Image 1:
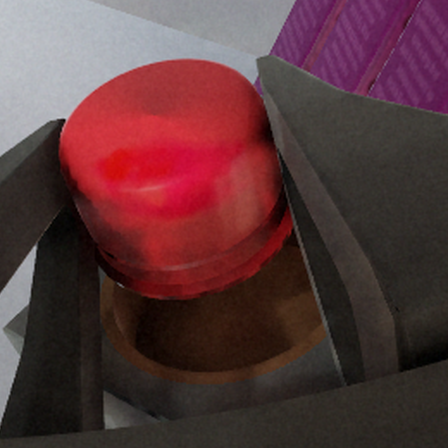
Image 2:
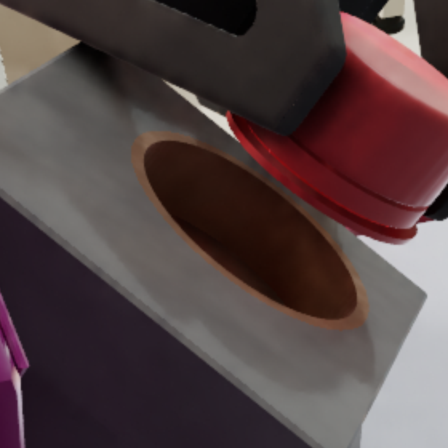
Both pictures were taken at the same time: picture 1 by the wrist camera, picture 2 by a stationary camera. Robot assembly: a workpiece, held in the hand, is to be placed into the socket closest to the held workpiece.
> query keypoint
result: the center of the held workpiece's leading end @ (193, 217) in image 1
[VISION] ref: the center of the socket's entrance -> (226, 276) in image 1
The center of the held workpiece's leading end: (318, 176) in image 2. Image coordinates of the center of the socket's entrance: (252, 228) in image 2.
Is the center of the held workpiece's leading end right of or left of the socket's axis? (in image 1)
left
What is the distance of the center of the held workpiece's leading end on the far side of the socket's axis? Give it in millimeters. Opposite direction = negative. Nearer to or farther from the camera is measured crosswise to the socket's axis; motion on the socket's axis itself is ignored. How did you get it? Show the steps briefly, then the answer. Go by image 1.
Image 1: leading end at (193, 217), socket at (226, 276)
Image 2: leading end at (318, 176), socket at (252, 228)
Let g be the gap along the axis, d the offset away from image 1's camera, and s the offset to the right in image 1
s ≈ -1.8 mm
In image 1 it looks 10.3 mm out along the axis: 0.7 g + 0.71 d + 0.01 s = 10.3
In image 2 it looks 11.7 mm out along the axis: 0.94 g - 0.23 d - 0.26 s = 11.7
Solving: g = 12.5 mm, d = 2.2 mm
=> 2.2
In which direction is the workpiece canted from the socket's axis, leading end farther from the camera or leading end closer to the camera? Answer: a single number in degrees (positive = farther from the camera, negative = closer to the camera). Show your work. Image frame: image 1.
Leading end at (193, 217)
20 mm back along its center line: (157, 120)
If it were straight, that would be at (157, 114)
The difference has a component of 5.6 px closer to the camera
At about 3.87 px/mm, that's 5.6 / 3.87 = 1.4 mm
Its rear end leans asin(1.4 / 20) = 4° that way, so its leading end points farther from the camera
=> 4
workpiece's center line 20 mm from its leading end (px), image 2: (397, 66)
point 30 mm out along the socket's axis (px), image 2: (375, 73)
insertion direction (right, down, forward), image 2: [-0.59, 0.72, 0.36]
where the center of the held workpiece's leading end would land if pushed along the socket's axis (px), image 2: (267, 240)
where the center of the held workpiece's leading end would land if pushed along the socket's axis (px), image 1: (212, 270)
